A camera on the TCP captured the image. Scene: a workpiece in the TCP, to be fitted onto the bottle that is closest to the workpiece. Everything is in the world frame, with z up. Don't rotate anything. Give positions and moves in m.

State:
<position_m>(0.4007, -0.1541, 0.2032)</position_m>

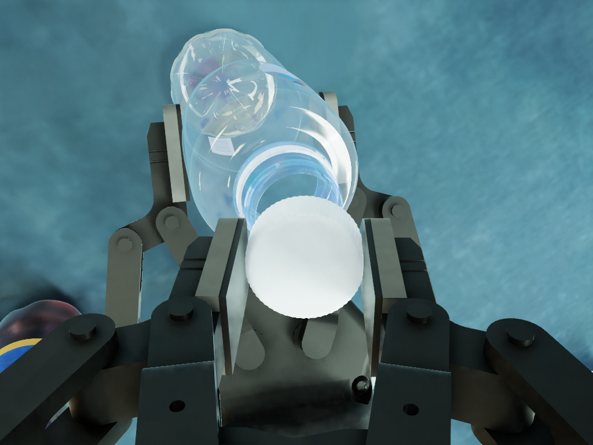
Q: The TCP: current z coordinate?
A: 0.2032 m
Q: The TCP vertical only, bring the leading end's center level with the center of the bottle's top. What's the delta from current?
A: (0.0000, 0.0000, -0.0115)
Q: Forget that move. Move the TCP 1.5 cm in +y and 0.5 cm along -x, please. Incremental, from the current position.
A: (-0.0050, 0.0150, 0.0000)
